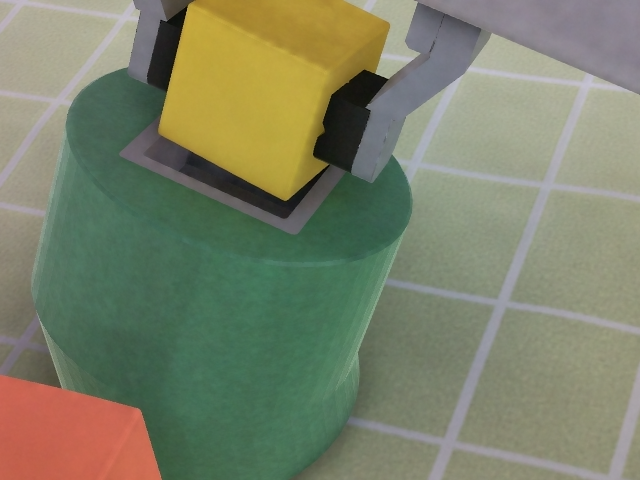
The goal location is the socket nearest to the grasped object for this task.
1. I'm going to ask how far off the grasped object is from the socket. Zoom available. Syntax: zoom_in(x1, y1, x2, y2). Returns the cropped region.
zoom_in(0, 0, 390, 390)
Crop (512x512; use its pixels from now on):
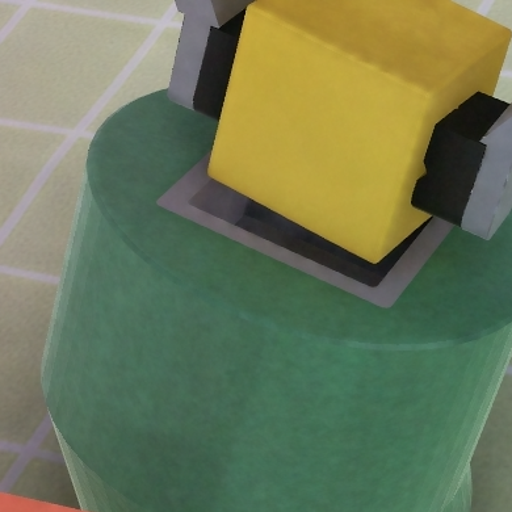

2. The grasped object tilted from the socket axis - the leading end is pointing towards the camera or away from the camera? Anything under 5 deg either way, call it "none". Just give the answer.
none

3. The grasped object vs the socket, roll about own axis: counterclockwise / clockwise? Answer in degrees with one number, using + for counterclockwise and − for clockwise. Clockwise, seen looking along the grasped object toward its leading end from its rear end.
-6.3

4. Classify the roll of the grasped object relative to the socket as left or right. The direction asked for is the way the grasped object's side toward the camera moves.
left

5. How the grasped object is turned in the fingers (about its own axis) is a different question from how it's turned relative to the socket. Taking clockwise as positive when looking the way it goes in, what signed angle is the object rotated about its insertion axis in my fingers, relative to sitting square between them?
5.9°

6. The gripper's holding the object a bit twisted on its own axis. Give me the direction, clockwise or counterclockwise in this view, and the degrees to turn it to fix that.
Counterclockwise, 5.9°

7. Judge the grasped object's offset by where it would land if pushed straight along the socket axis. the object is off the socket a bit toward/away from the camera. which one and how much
away, 6 mm

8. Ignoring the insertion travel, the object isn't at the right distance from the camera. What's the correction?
Bring it closer to the camera.

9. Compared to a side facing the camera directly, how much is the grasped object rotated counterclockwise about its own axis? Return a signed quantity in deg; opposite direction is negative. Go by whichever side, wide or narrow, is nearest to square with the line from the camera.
-19.7

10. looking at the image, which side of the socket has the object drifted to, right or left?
right

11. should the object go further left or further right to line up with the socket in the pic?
further left

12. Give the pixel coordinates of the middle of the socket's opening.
(320,201)

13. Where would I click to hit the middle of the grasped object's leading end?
(337,184)

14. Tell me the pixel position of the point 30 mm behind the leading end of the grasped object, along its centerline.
(383,35)

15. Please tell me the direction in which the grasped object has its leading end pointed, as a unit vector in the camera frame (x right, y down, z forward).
[-0.28, 0.79, 0.55]

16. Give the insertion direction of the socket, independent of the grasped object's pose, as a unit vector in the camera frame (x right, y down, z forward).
[-0.28, 0.79, 0.54]

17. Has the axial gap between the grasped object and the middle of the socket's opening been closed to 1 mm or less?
yes

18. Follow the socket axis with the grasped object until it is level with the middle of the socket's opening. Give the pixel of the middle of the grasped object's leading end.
(336,188)

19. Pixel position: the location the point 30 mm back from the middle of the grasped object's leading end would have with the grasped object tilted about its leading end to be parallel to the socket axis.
(383,34)

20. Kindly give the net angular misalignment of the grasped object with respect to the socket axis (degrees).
0.4 deg
